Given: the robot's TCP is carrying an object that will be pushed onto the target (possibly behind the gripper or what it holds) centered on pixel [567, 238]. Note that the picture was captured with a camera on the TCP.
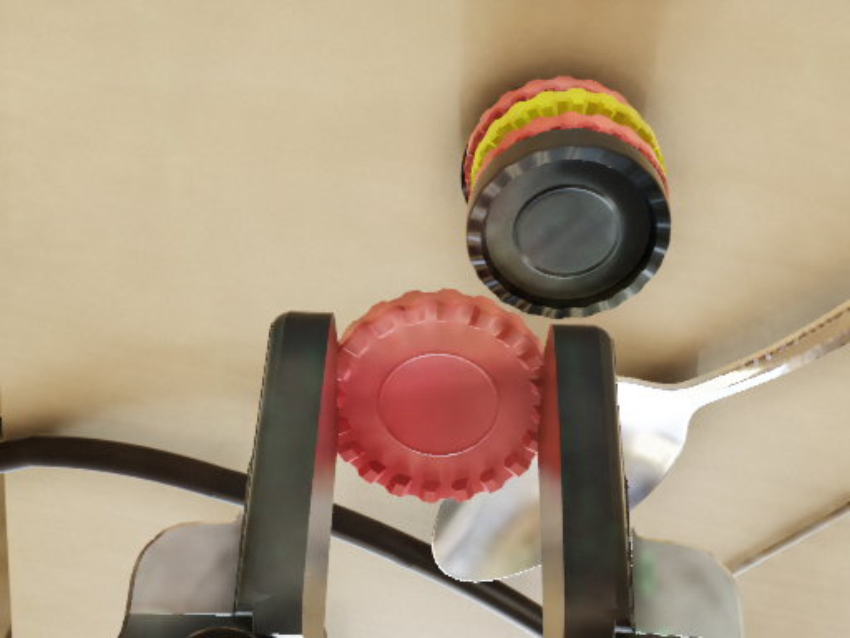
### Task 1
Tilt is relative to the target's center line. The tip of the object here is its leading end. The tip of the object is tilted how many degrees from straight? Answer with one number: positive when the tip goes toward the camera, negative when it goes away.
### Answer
-9°

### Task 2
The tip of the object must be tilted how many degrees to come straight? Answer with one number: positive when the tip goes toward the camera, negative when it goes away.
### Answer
+9°

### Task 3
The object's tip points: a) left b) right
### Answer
a

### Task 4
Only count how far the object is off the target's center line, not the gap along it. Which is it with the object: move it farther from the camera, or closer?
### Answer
Move it closer to the camera, 8 mm.

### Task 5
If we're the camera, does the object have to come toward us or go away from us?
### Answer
toward us

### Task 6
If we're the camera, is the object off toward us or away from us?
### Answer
away from us

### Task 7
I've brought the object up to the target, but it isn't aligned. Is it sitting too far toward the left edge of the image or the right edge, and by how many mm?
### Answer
The left edge, 19 mm

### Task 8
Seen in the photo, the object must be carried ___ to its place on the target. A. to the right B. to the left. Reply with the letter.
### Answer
A
